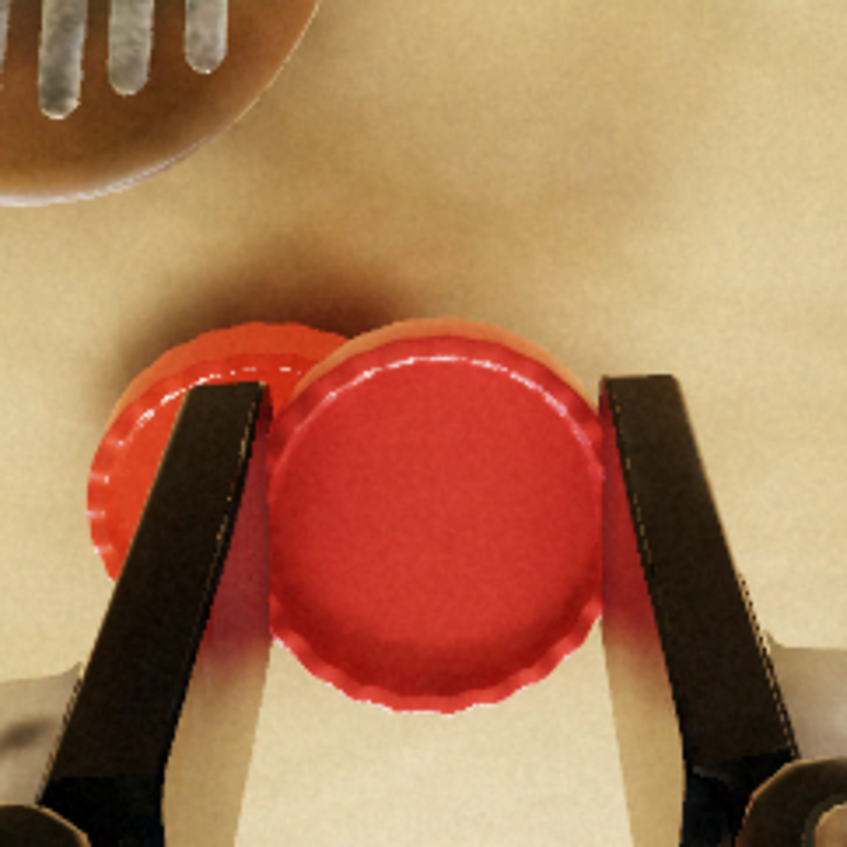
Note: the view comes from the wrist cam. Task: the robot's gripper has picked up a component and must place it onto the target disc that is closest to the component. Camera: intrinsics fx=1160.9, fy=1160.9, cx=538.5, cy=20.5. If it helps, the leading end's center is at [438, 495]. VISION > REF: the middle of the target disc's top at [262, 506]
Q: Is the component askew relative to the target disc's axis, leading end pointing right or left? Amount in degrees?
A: right, 4 degrees

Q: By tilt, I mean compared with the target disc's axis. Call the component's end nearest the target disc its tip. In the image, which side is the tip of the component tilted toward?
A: Right

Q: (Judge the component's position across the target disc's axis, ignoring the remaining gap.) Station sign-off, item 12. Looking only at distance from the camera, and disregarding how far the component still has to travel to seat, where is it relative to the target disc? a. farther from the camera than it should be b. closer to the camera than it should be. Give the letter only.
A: b

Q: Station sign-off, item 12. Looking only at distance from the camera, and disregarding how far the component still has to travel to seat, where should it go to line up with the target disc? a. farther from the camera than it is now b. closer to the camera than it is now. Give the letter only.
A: a

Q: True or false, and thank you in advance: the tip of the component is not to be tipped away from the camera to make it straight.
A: True

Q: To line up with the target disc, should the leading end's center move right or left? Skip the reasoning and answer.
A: left

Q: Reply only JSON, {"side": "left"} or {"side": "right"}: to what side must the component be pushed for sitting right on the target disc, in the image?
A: {"side": "left"}
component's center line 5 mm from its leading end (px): [437, 522]
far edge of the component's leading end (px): [424, 674]
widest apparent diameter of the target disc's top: 350 px
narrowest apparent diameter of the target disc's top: 291 px
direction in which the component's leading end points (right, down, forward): [-0.07, -0.04, 1.00]
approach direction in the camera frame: [-0.12, -0.27, 0.96]
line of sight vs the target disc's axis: 38 degrees
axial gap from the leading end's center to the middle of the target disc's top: 7.4 mm
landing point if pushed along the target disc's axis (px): [435, 443]
